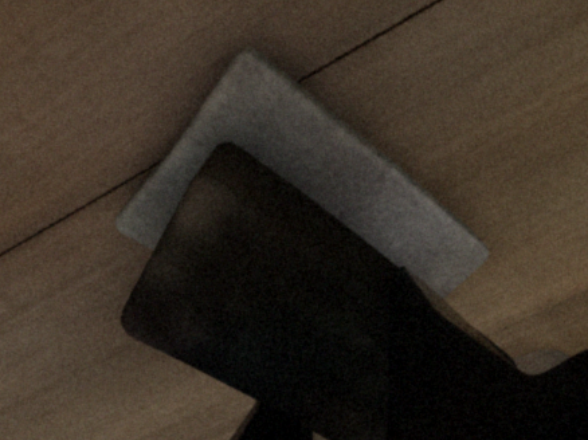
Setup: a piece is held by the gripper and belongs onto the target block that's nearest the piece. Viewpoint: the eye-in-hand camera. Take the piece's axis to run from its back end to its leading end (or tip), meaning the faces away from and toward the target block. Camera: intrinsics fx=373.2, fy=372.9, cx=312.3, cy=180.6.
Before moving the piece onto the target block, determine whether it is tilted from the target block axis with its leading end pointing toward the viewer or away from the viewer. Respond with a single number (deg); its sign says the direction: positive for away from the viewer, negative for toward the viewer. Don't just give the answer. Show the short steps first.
Leading end at [347, 312]
20 mm back along its center line: [353, 363]
If it were straight, that would be at [360, 365]
The difference has a component of 2.5 px toward the viewer
At about 2.34 px/mm, that's 2.5 / 2.34 = 1.1 mm
Its back end leans asin(1.1 / 20) = 3° that way, so its leading end points away from the viewer
Answer: 3

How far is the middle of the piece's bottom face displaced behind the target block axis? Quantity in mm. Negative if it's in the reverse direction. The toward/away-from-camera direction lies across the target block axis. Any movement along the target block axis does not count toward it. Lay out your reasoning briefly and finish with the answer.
Leading end at [347, 312], target block at [320, 245]
Gap along the axis ≈ 13.8 mm
Pushed straight on, it lands at [340, 284]
Its miss has a component of 42.4 px away from the viewer
Scale that way ≈ 2.22 px/mm
Offset = 42.4 / 2.22 = 19.1 mm
Answer: 19.1

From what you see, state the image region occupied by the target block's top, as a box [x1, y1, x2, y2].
[109, 47, 498, 367]

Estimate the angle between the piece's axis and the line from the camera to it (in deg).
44 degrees

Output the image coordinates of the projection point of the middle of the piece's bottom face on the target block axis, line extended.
[325, 271]
